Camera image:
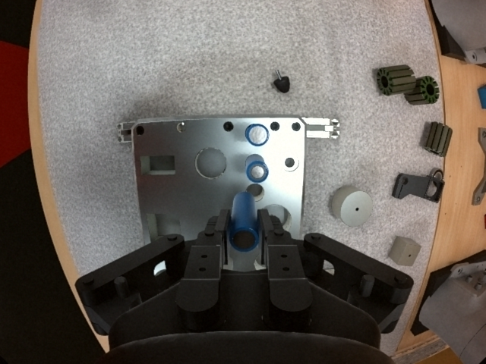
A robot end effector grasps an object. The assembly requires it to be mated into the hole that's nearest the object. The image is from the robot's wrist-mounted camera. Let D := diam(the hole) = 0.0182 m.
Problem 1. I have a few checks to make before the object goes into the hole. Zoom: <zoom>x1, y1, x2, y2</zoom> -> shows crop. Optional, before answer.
<zoom>190, 160, 290, 260</zoom>
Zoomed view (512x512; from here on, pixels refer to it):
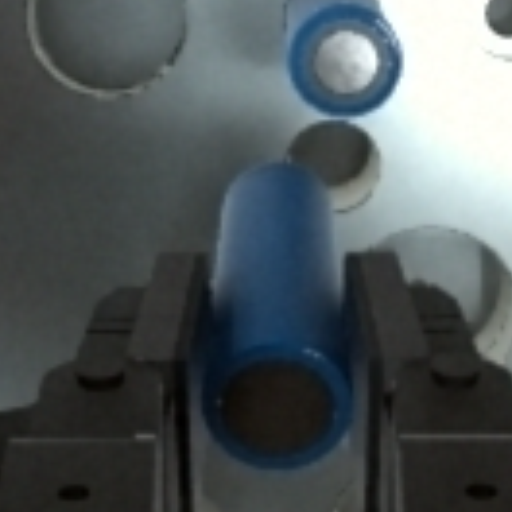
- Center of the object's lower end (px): (278, 211)
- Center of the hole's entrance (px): (333, 166)
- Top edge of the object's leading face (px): (278, 159)
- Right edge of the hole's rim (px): (379, 166)
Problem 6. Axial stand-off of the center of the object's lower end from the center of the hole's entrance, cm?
Can't tell exactly at this size: roughly 2.00 to 4.50 cm. A closer look would settle it.
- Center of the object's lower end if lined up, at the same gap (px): (345, 230)
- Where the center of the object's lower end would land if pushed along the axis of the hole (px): (276, 150)
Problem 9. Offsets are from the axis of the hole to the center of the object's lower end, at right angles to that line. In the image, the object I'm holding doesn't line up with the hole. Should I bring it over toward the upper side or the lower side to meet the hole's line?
lower
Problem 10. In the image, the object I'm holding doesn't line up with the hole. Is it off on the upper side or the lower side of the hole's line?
upper
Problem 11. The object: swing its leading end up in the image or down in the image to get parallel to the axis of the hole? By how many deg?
Down, 4°
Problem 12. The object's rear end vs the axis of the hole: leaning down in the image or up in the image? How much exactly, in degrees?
Down, 4°
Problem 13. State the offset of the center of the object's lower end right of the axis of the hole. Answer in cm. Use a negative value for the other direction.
-1.12
